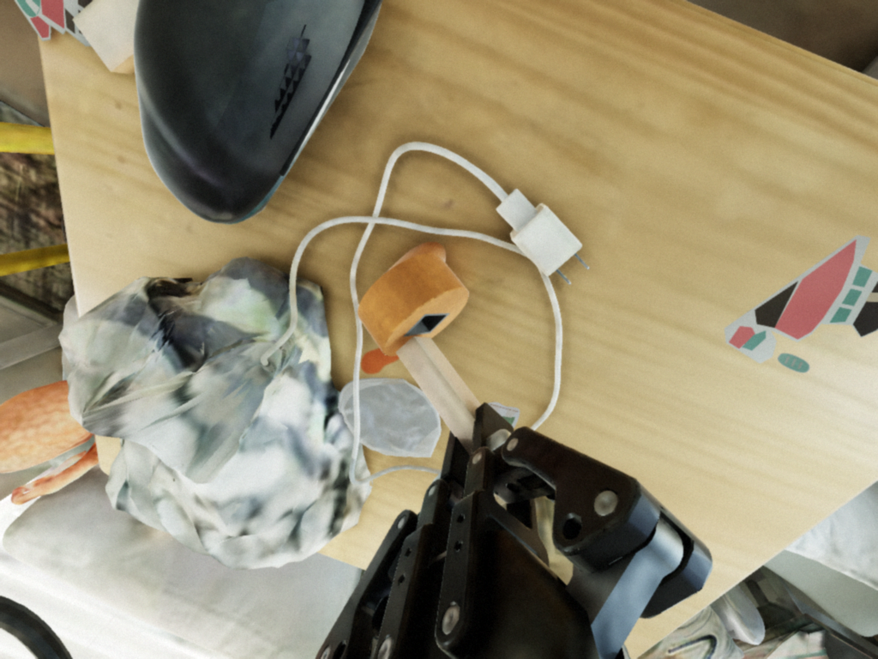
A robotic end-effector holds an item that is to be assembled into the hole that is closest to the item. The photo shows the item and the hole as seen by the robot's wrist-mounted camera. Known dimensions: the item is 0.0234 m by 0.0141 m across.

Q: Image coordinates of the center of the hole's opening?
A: (427, 324)

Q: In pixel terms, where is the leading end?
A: (413, 344)

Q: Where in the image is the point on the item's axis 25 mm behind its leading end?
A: (439, 379)

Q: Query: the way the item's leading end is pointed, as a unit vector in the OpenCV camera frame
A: [-0.59, -0.76, 0.27]

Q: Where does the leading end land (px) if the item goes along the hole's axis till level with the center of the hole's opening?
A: (408, 337)

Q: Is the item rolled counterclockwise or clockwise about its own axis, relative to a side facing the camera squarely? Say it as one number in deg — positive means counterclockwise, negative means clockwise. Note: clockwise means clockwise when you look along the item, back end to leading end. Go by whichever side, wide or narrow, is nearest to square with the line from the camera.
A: +20

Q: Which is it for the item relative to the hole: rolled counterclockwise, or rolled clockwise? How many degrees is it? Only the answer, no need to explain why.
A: 9° clockwise

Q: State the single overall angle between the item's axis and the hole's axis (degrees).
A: 0
